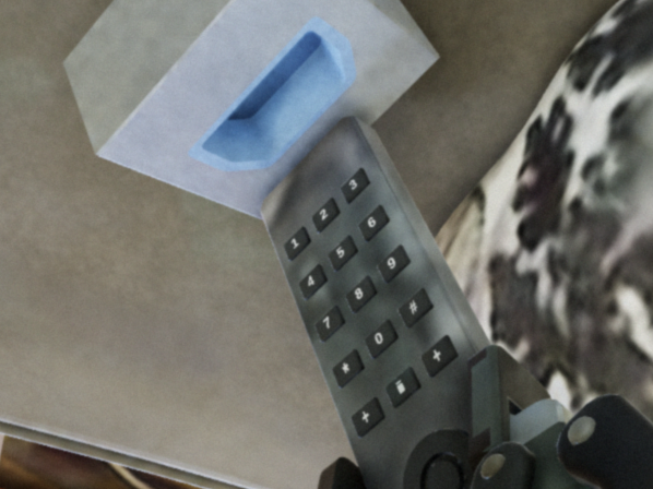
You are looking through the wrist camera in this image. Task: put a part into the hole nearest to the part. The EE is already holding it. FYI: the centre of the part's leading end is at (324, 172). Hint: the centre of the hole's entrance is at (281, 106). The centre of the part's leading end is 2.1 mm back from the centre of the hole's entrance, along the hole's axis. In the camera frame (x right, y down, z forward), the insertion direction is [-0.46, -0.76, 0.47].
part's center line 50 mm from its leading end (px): (380, 289)
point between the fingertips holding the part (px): (434, 429)
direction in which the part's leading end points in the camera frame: [-0.41, -0.73, 0.54]
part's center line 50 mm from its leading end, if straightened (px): (390, 294)
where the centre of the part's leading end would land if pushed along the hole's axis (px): (322, 168)

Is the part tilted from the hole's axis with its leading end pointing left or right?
right

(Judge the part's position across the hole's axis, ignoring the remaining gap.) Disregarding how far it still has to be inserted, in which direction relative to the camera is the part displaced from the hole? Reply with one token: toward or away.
away

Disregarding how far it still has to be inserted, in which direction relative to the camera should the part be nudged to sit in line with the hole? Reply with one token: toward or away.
toward

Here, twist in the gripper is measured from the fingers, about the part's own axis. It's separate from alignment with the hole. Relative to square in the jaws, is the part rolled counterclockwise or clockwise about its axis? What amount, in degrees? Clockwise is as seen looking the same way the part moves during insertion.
counterclockwise, 1°

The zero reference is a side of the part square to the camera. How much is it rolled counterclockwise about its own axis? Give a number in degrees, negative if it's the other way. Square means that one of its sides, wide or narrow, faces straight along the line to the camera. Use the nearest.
28

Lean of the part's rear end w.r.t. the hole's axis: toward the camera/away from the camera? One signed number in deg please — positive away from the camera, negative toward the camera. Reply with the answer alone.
-5

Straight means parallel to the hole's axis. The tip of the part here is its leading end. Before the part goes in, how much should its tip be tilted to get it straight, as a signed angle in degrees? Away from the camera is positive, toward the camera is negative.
-5°
